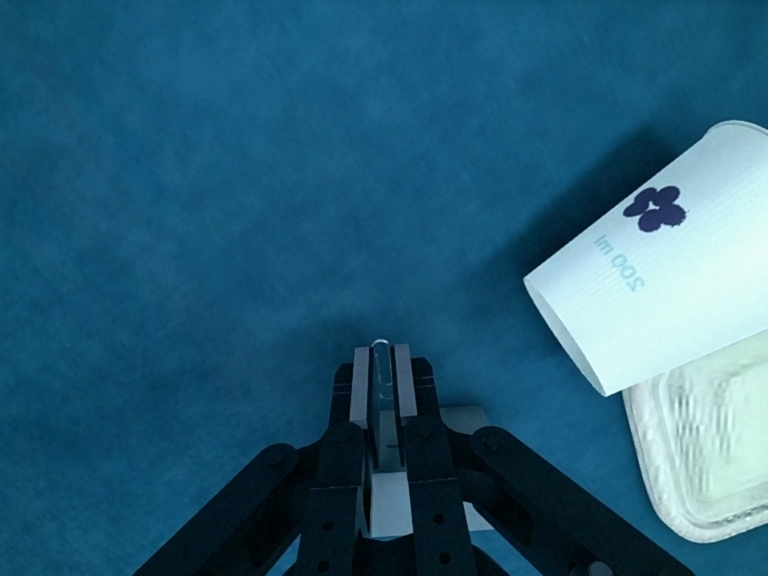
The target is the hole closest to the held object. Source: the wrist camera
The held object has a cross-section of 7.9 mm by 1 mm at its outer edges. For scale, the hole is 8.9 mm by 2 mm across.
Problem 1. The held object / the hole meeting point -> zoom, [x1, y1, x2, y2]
[280, 310, 470, 500]
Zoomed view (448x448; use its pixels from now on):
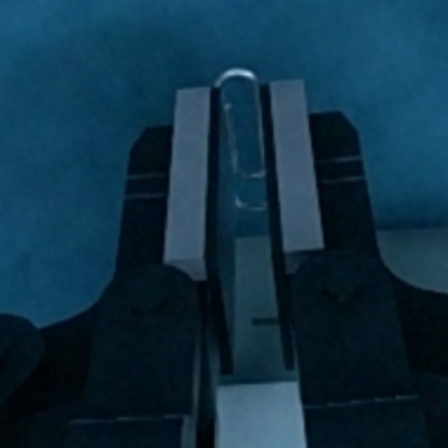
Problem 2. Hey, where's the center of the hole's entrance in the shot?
(277, 320)
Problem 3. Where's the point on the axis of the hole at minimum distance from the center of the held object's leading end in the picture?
(277, 208)
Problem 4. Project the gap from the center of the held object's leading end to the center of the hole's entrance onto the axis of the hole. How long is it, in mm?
21.2 mm
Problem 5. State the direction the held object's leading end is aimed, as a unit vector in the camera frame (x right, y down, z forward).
[0.10, 0.85, 0.51]
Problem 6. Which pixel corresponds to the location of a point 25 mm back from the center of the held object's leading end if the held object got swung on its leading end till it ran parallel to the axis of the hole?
(254, 68)
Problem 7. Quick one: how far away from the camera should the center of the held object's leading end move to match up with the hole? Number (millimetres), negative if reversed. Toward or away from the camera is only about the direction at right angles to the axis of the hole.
0.3
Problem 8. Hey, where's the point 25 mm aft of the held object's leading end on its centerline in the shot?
(240, 87)
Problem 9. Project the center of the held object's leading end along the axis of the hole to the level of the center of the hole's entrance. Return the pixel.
(257, 321)
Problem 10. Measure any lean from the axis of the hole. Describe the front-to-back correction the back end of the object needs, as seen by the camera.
Leaning away from the camera
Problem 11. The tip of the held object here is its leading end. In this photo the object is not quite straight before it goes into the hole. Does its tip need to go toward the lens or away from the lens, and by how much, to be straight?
Toward the lens, 13°
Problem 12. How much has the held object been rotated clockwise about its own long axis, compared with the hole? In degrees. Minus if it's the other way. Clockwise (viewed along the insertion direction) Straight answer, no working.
3
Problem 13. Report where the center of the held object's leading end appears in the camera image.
(256, 209)
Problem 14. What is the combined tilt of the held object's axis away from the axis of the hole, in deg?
14°
